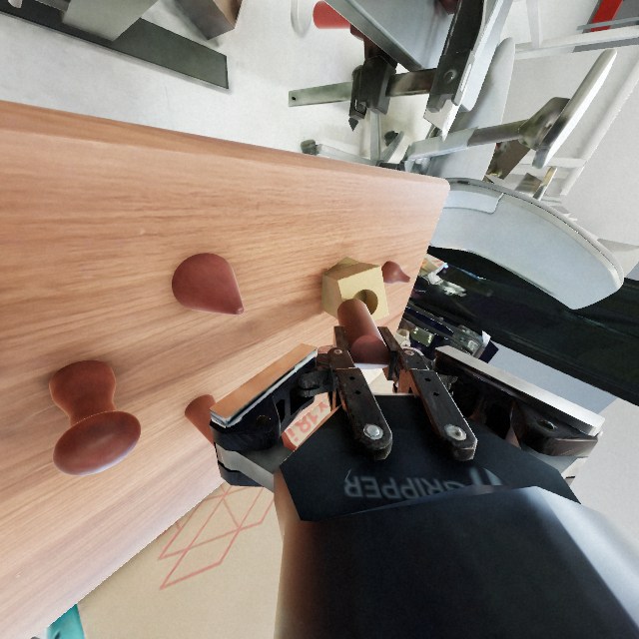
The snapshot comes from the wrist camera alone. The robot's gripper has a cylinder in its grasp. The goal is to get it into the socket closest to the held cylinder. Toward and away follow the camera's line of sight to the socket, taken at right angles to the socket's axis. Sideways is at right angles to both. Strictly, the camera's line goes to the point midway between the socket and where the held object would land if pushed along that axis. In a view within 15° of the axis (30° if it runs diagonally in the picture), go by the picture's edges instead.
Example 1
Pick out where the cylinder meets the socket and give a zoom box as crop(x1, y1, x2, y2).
crop(280, 210, 470, 400)
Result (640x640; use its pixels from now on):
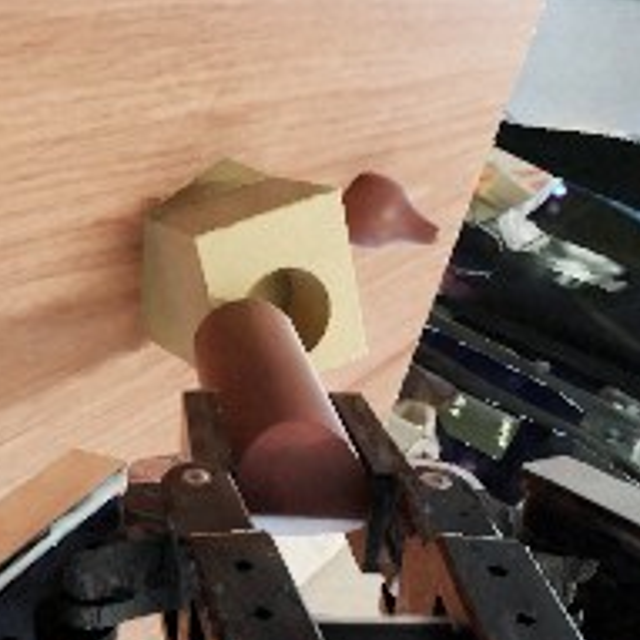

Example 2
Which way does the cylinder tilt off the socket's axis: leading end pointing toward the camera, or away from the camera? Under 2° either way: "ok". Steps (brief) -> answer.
Leading end at [243, 346]
50 mm back along its center line: [276, 443]
If it were straight, that would be at [341, 413]
The difference has a component of 32.0 px toward the camera
At about 4.05 px/mm, that's 32.0 / 4.05 = 7.9 mm
Its back end leans asin(7.9 / 50) = 9° that way, so its leading end points away from the camera
Answer: Away

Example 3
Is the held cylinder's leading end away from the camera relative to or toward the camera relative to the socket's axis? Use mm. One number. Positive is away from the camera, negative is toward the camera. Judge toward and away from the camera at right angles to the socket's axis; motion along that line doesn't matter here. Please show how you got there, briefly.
Leading end at [243, 346], socket at [285, 316]
Gap along the axis ≈ 7.0 mm
Pushed straight in, it lands at [233, 338]
Its miss has a component of 32.2 px toward the camera
Scale that way ≈ 3.21 px/mm
Offset = 32.2 / 3.21 = 10.0 mm
Answer: -10.0

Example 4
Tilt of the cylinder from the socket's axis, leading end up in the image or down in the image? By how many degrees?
14° up

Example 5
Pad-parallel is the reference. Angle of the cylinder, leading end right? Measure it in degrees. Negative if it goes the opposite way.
-1

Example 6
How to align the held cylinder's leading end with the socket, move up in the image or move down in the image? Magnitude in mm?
12.5 mm up

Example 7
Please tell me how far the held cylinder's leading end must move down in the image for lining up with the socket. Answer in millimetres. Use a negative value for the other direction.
-12.5

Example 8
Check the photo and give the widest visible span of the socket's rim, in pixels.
102

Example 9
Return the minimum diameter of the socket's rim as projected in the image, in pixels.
87

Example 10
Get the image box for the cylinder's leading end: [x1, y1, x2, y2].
[192, 297, 295, 391]

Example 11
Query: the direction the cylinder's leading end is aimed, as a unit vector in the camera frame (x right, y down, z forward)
[0.00, -0.43, 0.90]

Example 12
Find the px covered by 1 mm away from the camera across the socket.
3.2

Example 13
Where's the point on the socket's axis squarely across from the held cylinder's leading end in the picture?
[297, 323]
